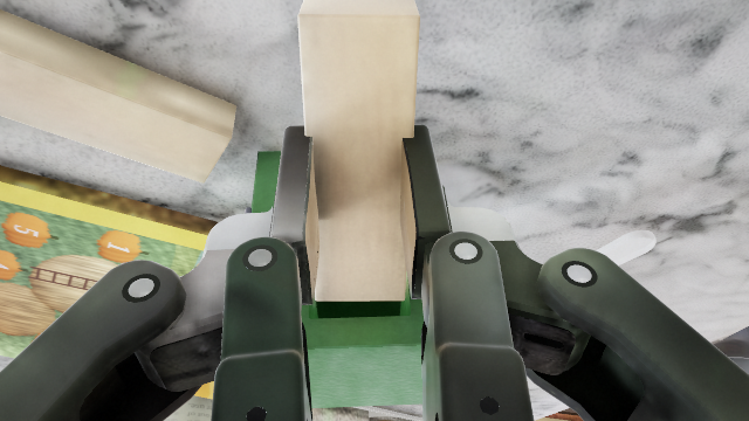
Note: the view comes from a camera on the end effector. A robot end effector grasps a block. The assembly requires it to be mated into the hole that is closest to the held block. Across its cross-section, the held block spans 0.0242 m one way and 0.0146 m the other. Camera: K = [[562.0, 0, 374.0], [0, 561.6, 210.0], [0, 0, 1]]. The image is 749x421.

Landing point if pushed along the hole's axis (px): (360, 289)

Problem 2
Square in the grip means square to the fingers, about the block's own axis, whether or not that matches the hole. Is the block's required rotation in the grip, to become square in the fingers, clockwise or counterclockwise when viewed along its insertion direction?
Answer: Counterclockwise

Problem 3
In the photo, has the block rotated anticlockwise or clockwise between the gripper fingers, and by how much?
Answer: It has rotated 2° clockwise between the fingers.

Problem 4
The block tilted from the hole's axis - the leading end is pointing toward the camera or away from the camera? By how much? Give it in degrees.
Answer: Toward, 19 degrees

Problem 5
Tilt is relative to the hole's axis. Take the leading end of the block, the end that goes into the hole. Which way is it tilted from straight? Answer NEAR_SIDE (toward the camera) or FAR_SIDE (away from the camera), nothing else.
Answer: NEAR_SIDE
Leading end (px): (360, 284)
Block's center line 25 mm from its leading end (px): (360, 209)
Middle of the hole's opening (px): (359, 287)
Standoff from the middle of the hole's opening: 2.9 mm

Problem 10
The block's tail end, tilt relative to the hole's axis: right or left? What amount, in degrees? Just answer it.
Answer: 0 degrees
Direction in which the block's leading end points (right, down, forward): [-0.01, 0.84, 0.54]
